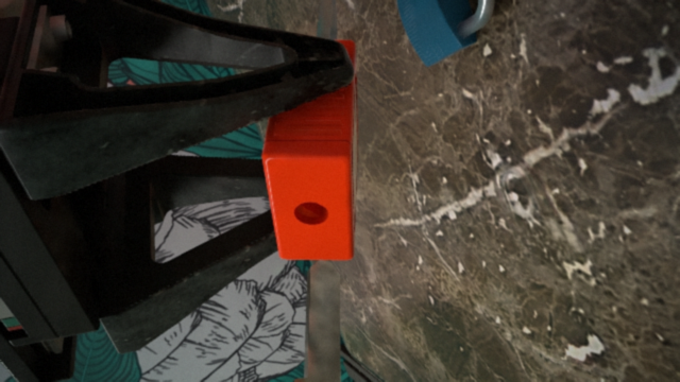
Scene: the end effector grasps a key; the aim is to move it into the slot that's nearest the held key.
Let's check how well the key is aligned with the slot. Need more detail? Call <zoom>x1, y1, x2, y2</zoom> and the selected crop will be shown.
<zoom>170, 112, 440, 382</zoom>
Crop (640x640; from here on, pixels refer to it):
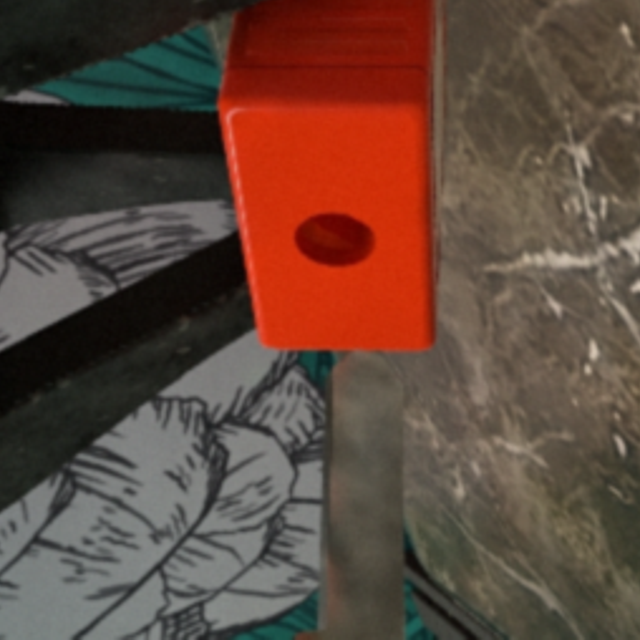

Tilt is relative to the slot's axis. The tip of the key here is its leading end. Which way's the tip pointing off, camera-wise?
Toward the camera.

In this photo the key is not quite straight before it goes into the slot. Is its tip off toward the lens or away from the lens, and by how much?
Toward the lens, 2°

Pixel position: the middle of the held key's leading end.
(364, 356)

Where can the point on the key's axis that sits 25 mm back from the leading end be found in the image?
(360, 599)

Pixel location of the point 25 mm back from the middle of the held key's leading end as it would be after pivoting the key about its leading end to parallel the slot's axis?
(347, 594)

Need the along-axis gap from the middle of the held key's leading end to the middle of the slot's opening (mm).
14.5 mm

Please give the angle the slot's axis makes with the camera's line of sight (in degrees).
49°

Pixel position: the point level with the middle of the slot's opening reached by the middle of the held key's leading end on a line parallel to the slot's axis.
(373, 242)

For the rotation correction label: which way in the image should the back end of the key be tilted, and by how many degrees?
Left, 3°

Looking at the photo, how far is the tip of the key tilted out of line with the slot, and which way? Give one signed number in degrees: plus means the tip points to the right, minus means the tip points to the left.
-3°

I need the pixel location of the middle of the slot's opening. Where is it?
(335, 240)

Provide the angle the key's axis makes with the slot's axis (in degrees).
3°
